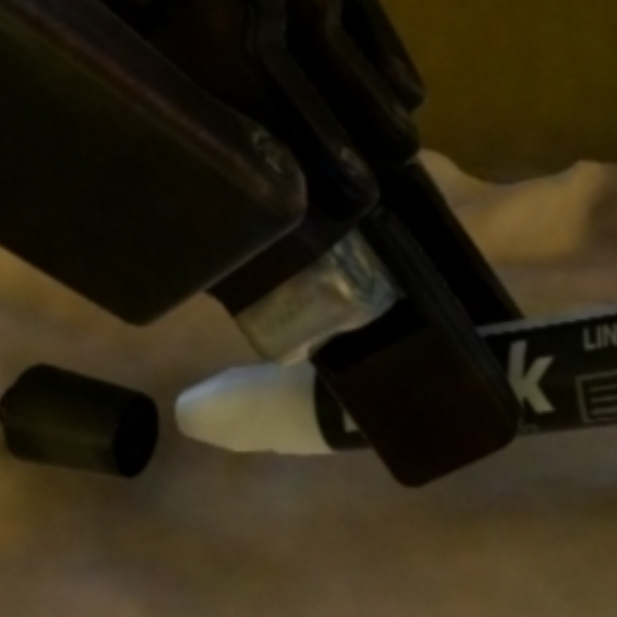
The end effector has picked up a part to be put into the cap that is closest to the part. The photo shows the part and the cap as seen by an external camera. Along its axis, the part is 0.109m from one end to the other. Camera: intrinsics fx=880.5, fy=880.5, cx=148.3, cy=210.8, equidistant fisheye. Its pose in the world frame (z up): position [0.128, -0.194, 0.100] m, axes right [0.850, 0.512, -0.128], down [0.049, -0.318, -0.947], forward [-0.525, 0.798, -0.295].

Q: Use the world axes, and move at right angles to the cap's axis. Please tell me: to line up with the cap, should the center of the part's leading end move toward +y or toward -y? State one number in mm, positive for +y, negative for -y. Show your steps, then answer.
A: Move toward the bottom of the picture ≈ 5.9 mm, along [-0.01, -0.59, -0.80]
Move further from the camera ≈ -4.8 mm, along [-0.01, 0.80, -0.59]
y: 5.9 × -0.59 + -4.8 × 0.8 = -7.3 mm
=> -7.3

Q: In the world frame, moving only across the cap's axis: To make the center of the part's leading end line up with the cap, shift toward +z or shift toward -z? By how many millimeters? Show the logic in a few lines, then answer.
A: Move toward the bottom of the picture ≈ 5.9 mm, along [-0.01, -0.59, -0.80]
Move further from the camera ≈ -4.8 mm, along [-0.01, 0.80, -0.59]
z: 5.9 × -0.8 + -4.8 × -0.59 = -1.9 mm
=> -z, 1.9 mm

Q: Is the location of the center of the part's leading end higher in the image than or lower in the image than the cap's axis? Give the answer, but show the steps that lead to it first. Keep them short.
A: Leading end at (188, 413), cap at (136, 436)
Gap along the axis ≈ 6.6 mm
Pushed straight in, it lands at (156, 407)
Its miss has a component of 32.8 px toward the top of the picture
Scale that way ≈ 5.57 px/mm
Offset = 32.8 / 5.57 = 5.9 mm
=> higher

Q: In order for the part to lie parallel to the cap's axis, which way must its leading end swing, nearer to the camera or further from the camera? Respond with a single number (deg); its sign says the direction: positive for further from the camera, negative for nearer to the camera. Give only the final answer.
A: -8

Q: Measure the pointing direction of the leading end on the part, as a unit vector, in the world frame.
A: [-0.97, -0.03, -0.24]

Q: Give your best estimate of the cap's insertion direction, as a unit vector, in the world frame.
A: [-1.00, 0.00, 0.01]

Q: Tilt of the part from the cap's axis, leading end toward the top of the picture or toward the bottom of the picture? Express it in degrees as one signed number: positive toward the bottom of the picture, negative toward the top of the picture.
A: 13

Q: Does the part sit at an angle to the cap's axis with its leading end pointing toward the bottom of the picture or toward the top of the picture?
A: down

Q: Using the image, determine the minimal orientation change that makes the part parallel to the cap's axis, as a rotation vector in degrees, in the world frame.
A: [0, 14, -2]

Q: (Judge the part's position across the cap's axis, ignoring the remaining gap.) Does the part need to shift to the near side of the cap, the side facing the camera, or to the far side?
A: near

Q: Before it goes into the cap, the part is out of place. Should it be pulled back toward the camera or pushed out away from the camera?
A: Pulled back

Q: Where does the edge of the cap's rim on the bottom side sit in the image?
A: (127, 477)

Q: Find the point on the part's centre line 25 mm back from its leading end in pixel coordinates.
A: (316, 402)

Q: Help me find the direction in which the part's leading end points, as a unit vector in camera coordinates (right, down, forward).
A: [-0.81, 0.19, 0.56]

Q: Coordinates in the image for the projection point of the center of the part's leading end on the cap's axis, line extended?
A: (168, 443)
